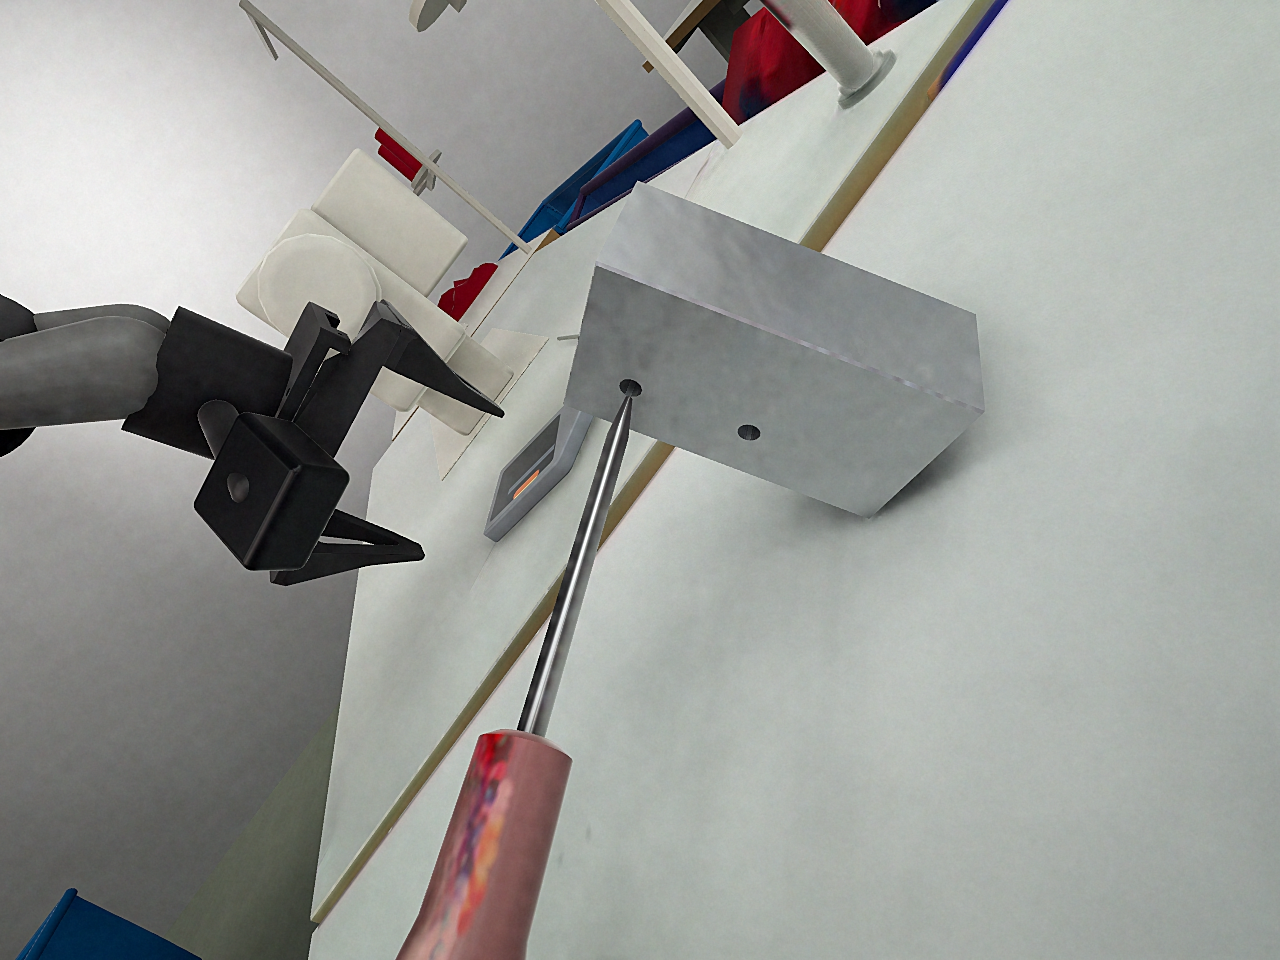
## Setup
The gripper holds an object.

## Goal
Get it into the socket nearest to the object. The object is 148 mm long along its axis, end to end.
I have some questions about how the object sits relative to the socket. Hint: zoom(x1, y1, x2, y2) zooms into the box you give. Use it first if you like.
zoom(510, 360, 680, 530)
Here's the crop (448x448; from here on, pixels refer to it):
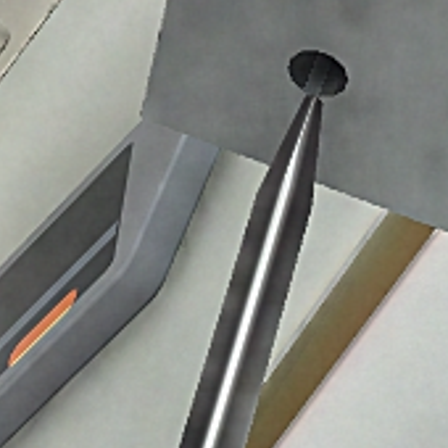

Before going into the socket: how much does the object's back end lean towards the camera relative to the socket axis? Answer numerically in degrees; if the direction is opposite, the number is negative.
-1

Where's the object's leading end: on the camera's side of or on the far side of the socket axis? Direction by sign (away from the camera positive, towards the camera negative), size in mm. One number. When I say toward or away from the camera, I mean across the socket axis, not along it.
0.4

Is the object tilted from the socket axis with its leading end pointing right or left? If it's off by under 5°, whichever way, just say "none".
none

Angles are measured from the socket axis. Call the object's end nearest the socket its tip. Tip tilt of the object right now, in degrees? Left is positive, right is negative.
+3°

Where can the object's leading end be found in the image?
(312, 102)

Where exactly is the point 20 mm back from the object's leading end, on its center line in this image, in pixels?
(259, 285)

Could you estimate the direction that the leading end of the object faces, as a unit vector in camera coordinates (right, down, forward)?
[0.20, -0.79, 0.57]

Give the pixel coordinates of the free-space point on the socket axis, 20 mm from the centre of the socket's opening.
(252, 245)

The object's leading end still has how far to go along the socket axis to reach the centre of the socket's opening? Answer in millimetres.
3.1 mm

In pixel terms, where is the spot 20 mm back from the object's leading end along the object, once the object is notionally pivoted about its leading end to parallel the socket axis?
(246, 278)
